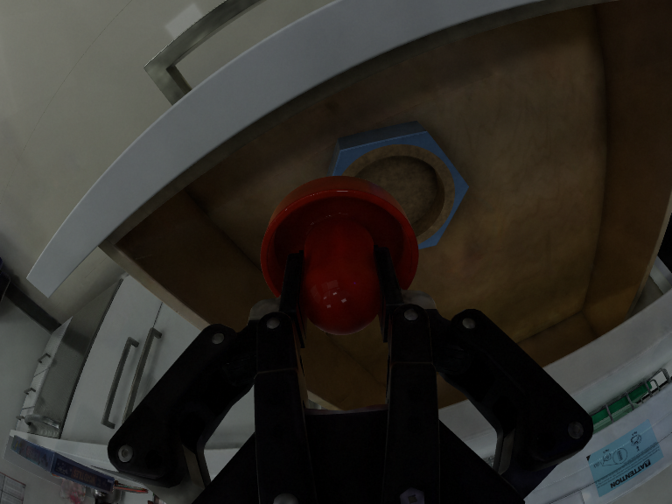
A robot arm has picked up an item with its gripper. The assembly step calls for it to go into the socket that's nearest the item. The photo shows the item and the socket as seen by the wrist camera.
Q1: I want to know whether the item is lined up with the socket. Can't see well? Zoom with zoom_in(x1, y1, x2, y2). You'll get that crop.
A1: zoom_in(170, 100, 520, 450)
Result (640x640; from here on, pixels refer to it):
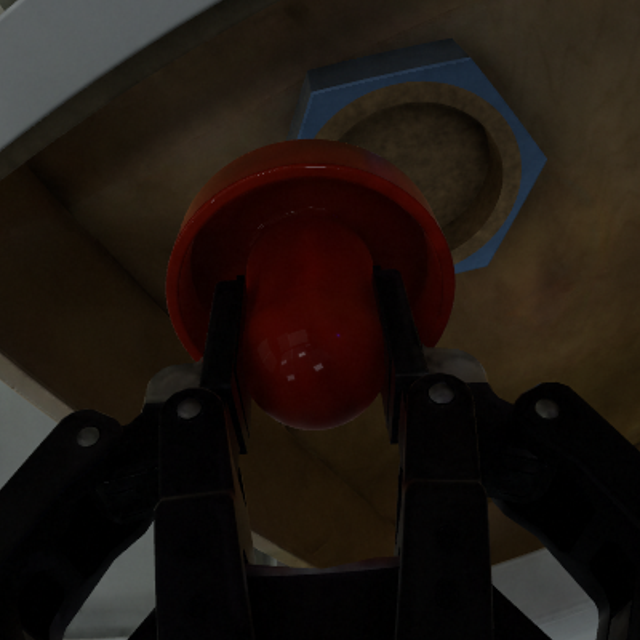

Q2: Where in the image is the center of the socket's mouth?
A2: x=413, y=190

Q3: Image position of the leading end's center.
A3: x=309, y=264

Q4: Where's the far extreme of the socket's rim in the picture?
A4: x=426, y=260

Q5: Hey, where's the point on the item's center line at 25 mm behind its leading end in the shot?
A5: x=312, y=316

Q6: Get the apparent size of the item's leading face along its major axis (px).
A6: 262

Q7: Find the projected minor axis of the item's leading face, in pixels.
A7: 227

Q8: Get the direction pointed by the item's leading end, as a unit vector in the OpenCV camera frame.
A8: [-0.02, -0.52, 0.85]

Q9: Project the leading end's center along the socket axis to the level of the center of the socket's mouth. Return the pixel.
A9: x=297, y=157

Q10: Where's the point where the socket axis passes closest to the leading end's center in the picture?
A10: x=454, y=297

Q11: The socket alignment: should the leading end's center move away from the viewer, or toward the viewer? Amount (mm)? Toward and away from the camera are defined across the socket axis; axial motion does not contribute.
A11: 27.4 mm away

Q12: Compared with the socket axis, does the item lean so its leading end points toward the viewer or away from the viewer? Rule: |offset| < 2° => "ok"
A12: Away

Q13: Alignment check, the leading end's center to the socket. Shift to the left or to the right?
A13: Right

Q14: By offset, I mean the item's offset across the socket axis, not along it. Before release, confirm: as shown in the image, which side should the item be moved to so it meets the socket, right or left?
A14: Right
